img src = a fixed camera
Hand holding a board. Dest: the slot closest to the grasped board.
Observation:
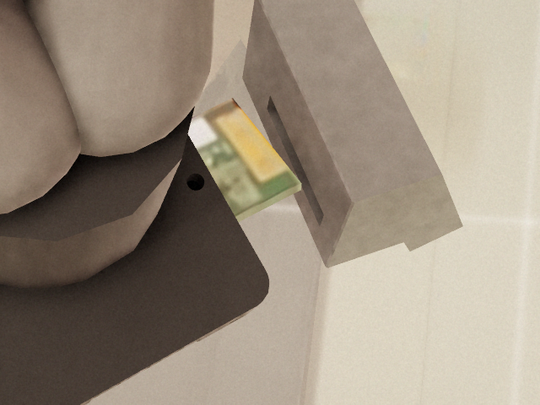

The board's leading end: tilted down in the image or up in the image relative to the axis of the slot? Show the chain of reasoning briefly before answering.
Leading end at (267,142)
10 mm back along its center line: (241,155)
If it were straight, that would be at (239,150)
The difference has a component of 5.2 px down in the image
At about 3.05 px/mm, that's 5.2 / 3.05 = 1.7 mm
Its back end leans asin(1.7 / 10) = 10° that way, so its leading end points up in the image
Answer: up

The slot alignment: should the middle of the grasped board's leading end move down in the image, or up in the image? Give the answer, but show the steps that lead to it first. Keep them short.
Leading end at (267,142), slot at (294,160)
Gap along the axis ≈ 6.0 mm
Pushed straight in, it lands at (284,137)
Its miss has a component of 24.8 px up in the image
Scale that way ≈ 3.02 px/mm
Offset = 24.8 / 3.02 = 8.2 mm
Answer: down

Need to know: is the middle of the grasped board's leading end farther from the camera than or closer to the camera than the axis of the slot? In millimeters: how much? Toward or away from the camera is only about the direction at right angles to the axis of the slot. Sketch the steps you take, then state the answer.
Leading end at (267,142), slot at (294,160)
Gap along the axis ≈ 6.0 mm
Pushed straight in, it lands at (284,137)
Its miss has a component of 3.5 px farther from the camera
Scale that way ≈ 0.85 px/mm
Offset = 3.5 / 0.85 = 4.1 mm
Answer: 4.1 mm farther

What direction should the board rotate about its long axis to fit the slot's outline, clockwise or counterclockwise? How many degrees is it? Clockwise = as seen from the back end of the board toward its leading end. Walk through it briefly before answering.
Across its leading end, its midline runs from (234,100) to (301,186)
Matched to the slot, that would run from (235,95) to (300,191)
So it's rolled about 8° counterclockwise
Answer: 8° clockwise

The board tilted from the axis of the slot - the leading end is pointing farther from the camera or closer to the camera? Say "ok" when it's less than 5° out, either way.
ok
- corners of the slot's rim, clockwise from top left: (269,94), (324,215), (319,226), (267,108)
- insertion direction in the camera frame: [0.92, -0.29, 0.25]
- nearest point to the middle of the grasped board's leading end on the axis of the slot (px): (277,165)
